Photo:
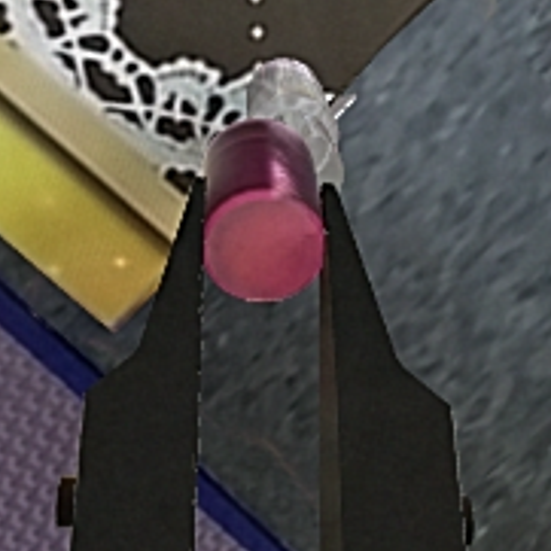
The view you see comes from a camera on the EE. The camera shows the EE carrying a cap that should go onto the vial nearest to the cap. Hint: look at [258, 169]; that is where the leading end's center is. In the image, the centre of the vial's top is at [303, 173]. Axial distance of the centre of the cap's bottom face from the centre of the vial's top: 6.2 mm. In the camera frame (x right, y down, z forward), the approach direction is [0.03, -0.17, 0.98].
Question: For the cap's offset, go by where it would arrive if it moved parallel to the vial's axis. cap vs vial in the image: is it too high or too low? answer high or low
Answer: high

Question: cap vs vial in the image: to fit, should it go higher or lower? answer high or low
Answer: low

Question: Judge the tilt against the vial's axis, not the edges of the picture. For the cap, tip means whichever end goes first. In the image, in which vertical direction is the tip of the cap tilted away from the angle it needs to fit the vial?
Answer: Up

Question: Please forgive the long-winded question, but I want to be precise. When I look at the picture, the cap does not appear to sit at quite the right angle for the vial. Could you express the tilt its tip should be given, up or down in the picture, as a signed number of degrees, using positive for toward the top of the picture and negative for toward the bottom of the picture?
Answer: -13.2°

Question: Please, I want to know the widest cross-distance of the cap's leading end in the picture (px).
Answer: 112 px

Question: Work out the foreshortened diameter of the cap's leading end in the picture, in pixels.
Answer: 100 px

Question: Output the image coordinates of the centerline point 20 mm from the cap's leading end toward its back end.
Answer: [263, 235]

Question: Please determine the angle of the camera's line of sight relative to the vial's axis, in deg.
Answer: 13.6°

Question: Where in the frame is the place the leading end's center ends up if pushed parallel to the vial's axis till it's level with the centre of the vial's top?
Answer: [257, 160]

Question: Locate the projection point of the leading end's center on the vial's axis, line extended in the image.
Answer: [305, 182]
